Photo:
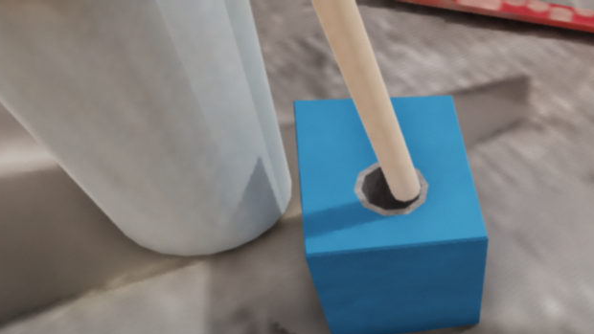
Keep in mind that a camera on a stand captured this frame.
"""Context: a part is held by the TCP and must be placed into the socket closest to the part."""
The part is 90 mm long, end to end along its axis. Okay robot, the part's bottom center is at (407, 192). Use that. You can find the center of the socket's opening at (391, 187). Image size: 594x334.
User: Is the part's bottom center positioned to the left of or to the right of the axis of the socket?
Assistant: right
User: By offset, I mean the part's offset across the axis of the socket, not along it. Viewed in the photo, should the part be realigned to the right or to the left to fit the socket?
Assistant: Left
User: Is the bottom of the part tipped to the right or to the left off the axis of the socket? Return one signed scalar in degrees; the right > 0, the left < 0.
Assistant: 12.6
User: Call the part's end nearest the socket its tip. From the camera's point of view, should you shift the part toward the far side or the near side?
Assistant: The far side
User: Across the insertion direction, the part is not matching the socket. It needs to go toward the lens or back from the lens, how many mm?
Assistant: Back from the lens, 3 mm.
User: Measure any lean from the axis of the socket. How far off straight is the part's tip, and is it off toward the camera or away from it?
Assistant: 3.6°, toward the camera
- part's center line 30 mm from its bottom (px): (338, 13)
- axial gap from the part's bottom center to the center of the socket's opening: 2 mm
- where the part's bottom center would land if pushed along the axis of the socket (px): (407, 199)
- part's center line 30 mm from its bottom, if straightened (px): (393, 18)
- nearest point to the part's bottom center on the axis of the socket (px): (391, 180)
